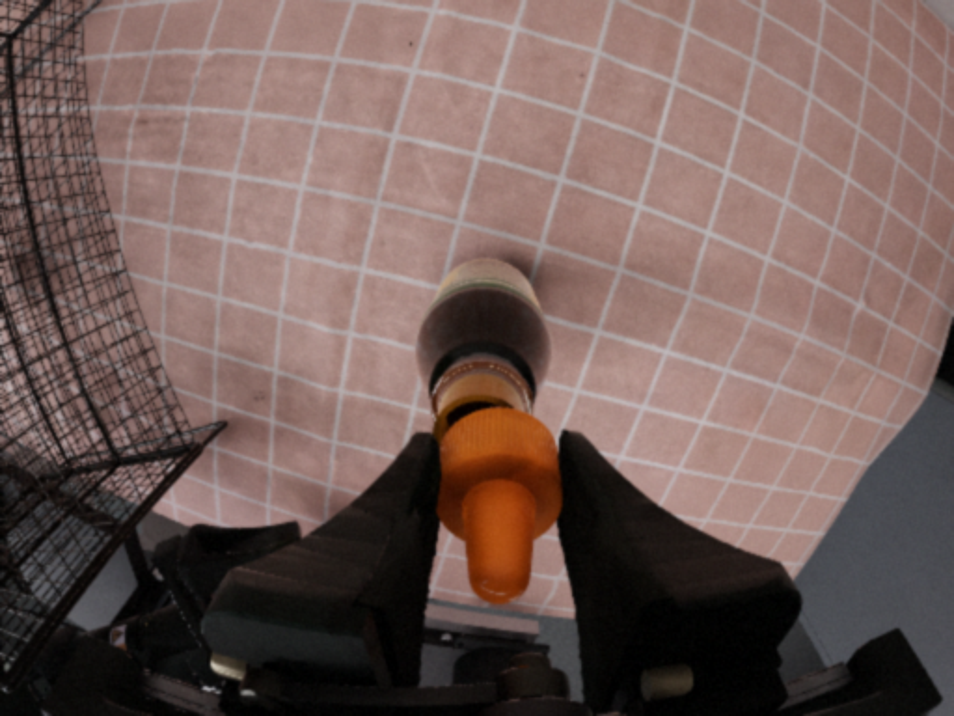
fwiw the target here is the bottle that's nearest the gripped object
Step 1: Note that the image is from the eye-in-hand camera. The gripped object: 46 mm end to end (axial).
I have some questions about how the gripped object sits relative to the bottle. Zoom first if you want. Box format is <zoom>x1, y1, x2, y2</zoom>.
<zoom>300, 330, 660, 690</zoom>
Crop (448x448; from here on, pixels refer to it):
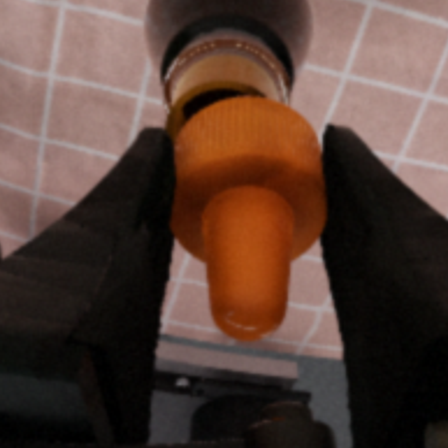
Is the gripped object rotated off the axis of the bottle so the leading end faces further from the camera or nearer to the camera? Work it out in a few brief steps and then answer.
Leading end at [247, 159]
30 mm back along its center line: [250, 259]
If it were straight, that would be at [249, 253]
The difference has a component of 6.0 px further from the camera
At about 4.33 px/mm, that's 6.0 / 4.33 = 1.4 mm
Its rear end leans asin(1.4 / 30) = 3° that way, so its leading end points nearer to the camera
So: nearer
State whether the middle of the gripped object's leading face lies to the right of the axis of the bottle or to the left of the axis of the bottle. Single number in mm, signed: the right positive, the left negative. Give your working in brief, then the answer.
Leading end at [247, 159], bottle at [223, 134]
Gap along the axis ≈ 3.3 mm
Pushed straight on, it lands at [247, 151]
Its miss has a component of 23.4 px to the right
Scale that way ≈ 4.66 px/mm
Offset = 23.4 / 4.66 = 5.0 mm
So: +5.0
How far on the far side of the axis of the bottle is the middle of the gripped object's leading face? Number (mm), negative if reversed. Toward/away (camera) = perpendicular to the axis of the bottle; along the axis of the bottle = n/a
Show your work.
Leading end at [247, 159], bottle at [223, 134]
Gap along the axis ≈ 3.3 mm
Pushed straight on, it lands at [247, 151]
Its miss has a component of 17.1 px further from the camera
Scale that way ≈ 3.99 px/mm
Offset = 17.1 / 3.99 = 4.3 mm
So: +4.3
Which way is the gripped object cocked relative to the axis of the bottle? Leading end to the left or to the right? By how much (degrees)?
0°
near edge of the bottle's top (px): [223, 79]
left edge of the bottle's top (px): [164, 133]
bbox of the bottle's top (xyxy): [165, 80, 283, 182]
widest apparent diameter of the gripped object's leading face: 147 px
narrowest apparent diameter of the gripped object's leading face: 120 px
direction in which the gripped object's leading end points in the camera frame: [0.02, -0.38, 0.92]
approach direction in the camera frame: [0.03, -0.34, 0.94]
